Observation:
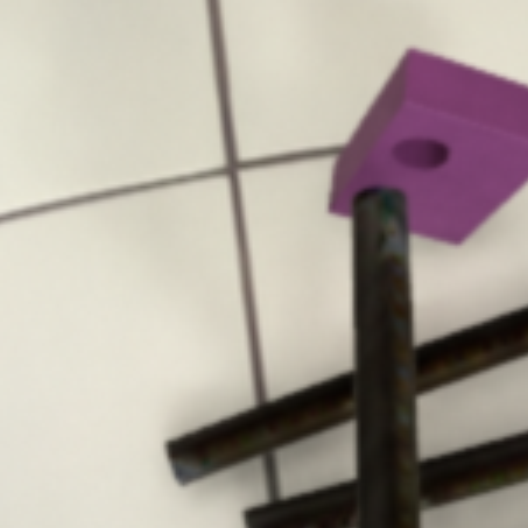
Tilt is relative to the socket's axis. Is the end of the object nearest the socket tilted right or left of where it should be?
left
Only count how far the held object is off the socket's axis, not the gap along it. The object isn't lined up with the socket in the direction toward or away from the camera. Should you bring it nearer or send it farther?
Nearer
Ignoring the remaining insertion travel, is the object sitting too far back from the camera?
Yes.
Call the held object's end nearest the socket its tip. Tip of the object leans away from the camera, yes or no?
Yes
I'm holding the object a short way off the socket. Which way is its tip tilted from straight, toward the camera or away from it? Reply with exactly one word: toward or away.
away
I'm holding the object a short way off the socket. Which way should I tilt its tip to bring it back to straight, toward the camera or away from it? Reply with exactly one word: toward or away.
toward
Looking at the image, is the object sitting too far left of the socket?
Yes
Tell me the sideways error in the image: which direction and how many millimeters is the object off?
Left, 11.8 mm
